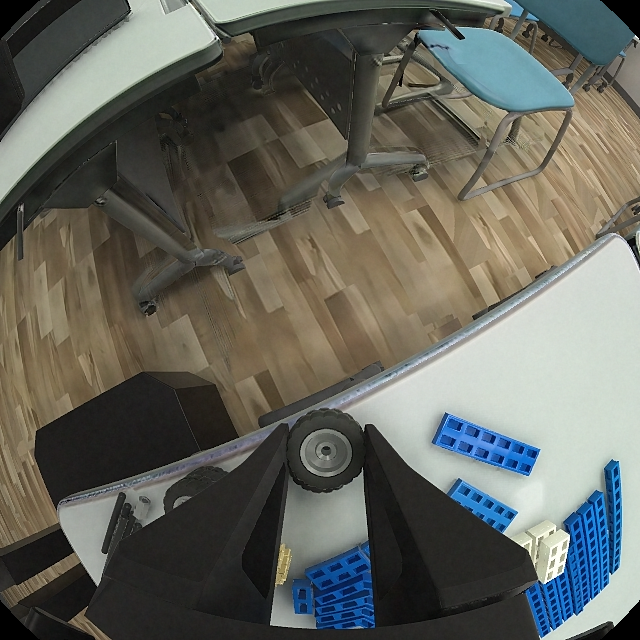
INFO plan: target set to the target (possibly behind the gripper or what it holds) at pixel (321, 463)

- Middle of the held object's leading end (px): (326, 443)
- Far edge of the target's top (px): (317, 494)
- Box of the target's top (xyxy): [286, 429, 356, 494]
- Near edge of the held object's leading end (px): (331, 407)
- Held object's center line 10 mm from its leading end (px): (326, 450)
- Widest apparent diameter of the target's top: 70 px
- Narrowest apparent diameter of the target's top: 64 px
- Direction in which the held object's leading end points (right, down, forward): [0.04, 0.14, 0.99]
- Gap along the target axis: 2.3 mm
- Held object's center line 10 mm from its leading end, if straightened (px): (326, 450)
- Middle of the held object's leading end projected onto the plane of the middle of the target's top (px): (326, 441)
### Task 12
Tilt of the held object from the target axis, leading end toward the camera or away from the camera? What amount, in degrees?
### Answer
Toward, 1 degree
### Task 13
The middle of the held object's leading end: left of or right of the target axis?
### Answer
Right
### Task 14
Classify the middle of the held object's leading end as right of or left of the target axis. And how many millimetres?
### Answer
Right, 1.3 mm
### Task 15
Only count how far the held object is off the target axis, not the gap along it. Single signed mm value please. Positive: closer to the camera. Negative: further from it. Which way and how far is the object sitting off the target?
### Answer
9.7
